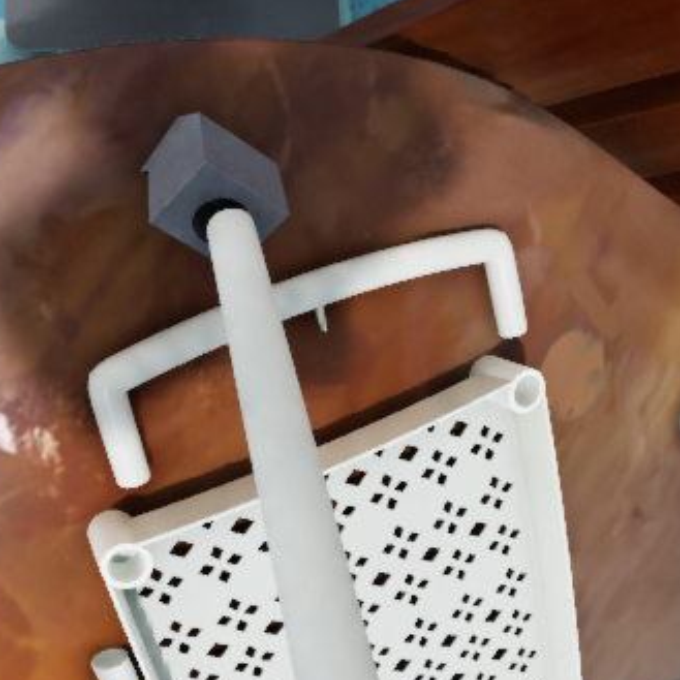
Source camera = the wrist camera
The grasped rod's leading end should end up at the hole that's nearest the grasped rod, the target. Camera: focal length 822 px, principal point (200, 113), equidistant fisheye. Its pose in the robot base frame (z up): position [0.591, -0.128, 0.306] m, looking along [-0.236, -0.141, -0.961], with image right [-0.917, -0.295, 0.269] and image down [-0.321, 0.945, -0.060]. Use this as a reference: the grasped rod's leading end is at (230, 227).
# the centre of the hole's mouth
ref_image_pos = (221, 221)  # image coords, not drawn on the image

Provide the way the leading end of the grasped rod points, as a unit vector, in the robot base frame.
[0.03, -0.53, -0.85]

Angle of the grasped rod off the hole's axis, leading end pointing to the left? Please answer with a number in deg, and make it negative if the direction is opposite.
2.9

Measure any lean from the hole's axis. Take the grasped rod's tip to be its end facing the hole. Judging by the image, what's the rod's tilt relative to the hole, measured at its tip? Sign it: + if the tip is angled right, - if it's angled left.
-2.9°

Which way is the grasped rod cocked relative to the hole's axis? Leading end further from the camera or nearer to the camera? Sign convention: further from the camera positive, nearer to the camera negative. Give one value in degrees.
1.2

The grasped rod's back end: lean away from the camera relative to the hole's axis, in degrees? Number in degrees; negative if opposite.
-1.2

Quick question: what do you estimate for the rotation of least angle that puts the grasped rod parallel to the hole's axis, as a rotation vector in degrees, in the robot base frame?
[-3, 2, -1]

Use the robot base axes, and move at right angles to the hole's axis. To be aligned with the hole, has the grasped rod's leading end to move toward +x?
Yes

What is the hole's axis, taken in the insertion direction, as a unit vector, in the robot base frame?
[0.00, -0.56, -0.83]
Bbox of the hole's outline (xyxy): [192, 198, 250, 244]
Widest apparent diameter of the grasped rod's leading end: 48 px
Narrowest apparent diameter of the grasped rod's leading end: 38 px
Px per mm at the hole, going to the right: 3.0
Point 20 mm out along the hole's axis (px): (226, 259)
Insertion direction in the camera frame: [-0.06, -0.48, 0.87]
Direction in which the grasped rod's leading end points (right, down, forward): [-0.10, -0.46, 0.88]
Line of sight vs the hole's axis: 36.7°
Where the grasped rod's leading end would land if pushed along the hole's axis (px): (229, 220)
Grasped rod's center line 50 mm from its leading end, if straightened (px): (245, 334)
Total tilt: 3.2°
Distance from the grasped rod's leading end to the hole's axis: 3 mm
